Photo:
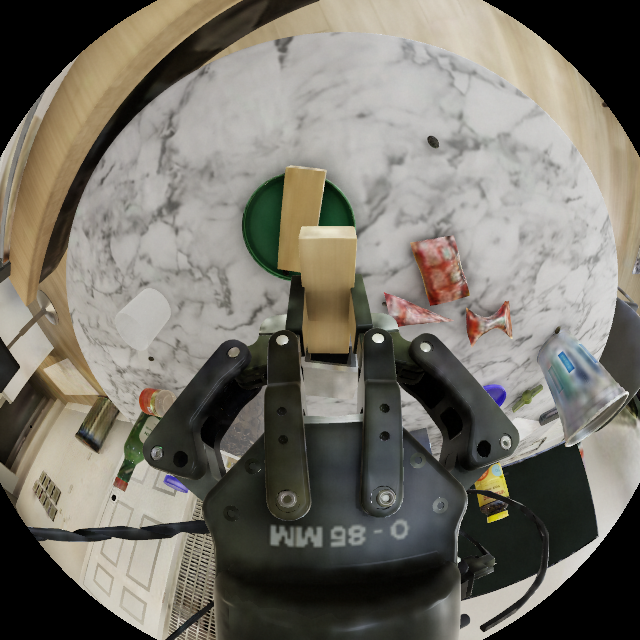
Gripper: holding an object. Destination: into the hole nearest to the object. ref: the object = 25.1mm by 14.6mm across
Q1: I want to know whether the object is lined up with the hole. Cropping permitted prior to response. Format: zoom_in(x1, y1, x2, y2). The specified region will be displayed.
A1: zoom_in(220, 190, 440, 410)
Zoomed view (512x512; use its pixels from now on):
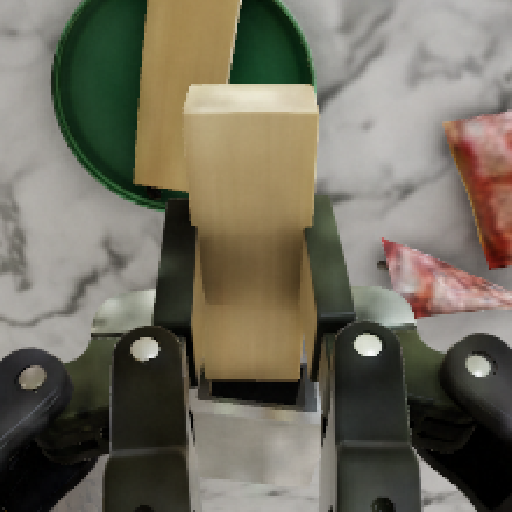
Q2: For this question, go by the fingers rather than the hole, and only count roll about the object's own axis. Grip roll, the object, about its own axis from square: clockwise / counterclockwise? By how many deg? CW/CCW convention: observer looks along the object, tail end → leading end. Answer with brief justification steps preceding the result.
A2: Across its leading end, its midline runs from [206, 360] to [298, 360]
Square in the fingers, that would run from [206, 361] to [298, 359]
So it's rolled about 2° clockwise
So: Clockwise, 2 deg
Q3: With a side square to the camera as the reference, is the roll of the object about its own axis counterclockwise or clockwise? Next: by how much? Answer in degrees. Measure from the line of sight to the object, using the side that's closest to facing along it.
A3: Clockwise, 1 deg
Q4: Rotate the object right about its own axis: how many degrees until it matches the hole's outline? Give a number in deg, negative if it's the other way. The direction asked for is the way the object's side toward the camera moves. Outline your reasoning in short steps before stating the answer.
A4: Across its leading end, its midline runs from [206, 360] to [298, 360]
Matched to the hole, that would run from [206, 358] to [298, 362]
So it's rolled about 2° right
So: -2
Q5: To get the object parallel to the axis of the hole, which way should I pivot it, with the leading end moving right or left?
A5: Left
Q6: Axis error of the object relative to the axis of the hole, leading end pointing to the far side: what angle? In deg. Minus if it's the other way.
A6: 8
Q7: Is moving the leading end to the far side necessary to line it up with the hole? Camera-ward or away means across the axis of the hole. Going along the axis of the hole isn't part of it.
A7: No
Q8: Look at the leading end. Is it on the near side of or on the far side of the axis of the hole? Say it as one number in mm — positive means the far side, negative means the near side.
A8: 2.9
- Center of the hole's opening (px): [258, 381]
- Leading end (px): [252, 360]
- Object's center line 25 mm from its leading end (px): [252, 292]
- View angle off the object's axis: 41 deg
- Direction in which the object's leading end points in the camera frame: [0.03, 0.73, 0.69]
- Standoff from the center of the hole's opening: 4.7 mm
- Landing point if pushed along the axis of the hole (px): [250, 372]
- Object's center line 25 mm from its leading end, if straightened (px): [264, 286]
